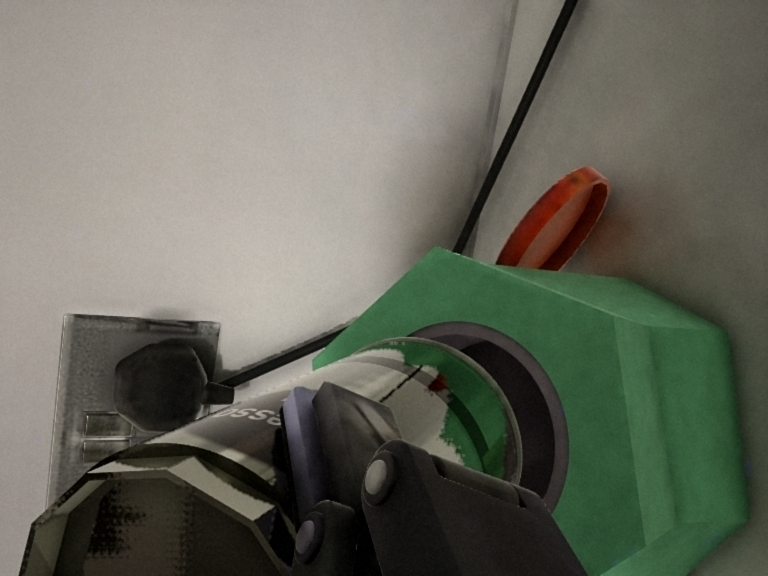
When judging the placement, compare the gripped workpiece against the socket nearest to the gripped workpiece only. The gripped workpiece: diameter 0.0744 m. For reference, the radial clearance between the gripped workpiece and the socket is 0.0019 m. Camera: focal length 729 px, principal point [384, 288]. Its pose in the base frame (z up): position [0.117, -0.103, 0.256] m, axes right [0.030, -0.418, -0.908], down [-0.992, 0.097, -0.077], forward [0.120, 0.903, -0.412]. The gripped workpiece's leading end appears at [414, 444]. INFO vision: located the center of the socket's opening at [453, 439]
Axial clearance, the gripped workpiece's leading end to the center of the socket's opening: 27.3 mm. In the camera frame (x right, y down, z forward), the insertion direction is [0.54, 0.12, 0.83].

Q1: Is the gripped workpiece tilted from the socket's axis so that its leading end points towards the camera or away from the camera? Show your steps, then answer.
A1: Leading end at [414, 444]
50 mm back along its center line: [352, 496]
If it were straight, that would be at [325, 455]
The difference has a component of 19.3 px towards the camera
At about 2.86 px/mm, that's 19.3 / 2.86 = 6.7 mm
Its tail end leans asin(6.7 / 50) = 8° that way, so its leading end points away from the camera
Answer: Away
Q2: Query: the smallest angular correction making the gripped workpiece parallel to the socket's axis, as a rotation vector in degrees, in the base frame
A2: [-10, 10, 7]
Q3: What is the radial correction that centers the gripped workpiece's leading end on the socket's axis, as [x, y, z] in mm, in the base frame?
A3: [0.2, -0.6, -0.4]
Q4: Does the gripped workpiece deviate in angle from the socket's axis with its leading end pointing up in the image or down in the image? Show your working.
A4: Leading end at [414, 444]
50 mm back along its center line: [352, 496]
If it were straight, that would be at [325, 455]
The difference has a component of 43.6 px down in the image
At about 3.66 px/mm, that's 43.6 / 3.66 = 11.9 mm
Its tail end leans asin(11.9 / 50) = 14° that way, so its leading end points up in the image
Answer: Up
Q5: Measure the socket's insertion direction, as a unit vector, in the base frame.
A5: [0.00, 0.54, -0.84]
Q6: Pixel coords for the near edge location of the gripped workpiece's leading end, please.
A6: [519, 427]
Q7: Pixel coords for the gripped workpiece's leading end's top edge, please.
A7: [390, 338]
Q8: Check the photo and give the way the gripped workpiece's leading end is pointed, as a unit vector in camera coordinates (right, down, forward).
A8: [0.38, -0.09, 0.92]
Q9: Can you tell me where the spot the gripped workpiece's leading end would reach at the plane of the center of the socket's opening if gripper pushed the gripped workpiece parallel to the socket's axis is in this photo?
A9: [451, 440]
